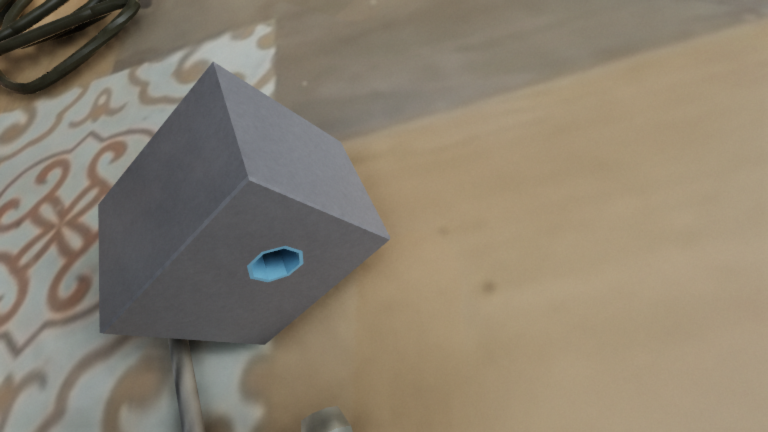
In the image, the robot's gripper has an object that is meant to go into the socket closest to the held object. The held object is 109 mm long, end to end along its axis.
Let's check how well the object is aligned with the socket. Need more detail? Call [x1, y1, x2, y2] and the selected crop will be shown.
[150, 122, 460, 432]
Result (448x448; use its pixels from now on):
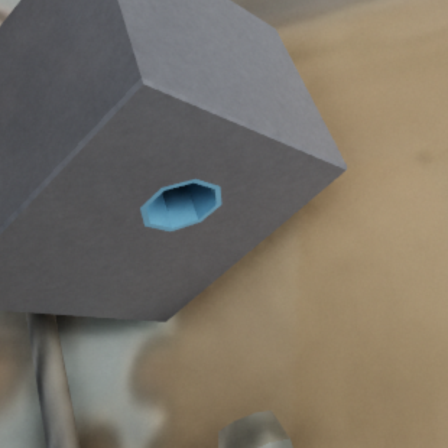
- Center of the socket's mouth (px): [182, 206]
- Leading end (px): [245, 423]
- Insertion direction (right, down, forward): [-0.39, -0.73, 0.57]
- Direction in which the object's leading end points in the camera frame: [-0.38, -0.76, 0.53]
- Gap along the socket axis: 30.9 mm

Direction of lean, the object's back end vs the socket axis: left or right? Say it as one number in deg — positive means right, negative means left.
0

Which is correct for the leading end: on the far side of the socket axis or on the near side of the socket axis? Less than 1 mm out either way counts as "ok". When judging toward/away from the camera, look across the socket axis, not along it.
Far side

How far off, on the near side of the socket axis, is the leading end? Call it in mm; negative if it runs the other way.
-9.8

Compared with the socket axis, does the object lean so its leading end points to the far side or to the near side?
Near side

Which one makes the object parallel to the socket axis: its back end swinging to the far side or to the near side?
Near side
